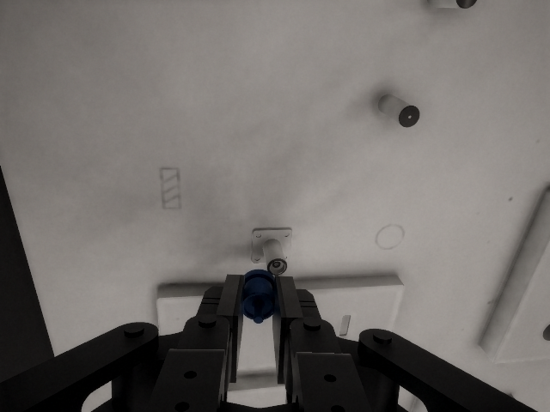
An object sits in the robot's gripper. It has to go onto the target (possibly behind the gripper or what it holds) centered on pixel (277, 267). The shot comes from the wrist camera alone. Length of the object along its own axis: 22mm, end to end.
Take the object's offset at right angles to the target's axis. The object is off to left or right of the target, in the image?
Left
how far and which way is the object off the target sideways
9.0 mm left
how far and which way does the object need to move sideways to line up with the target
9.0 mm right
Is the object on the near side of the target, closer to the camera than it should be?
No
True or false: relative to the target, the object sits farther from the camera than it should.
True
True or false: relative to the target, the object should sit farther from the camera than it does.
False
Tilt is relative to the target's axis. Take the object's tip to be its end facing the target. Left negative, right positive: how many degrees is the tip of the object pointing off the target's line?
7°
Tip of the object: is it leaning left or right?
Right.
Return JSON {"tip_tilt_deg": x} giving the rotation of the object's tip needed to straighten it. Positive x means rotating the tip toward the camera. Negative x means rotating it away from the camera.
{"tip_tilt_deg": 5}
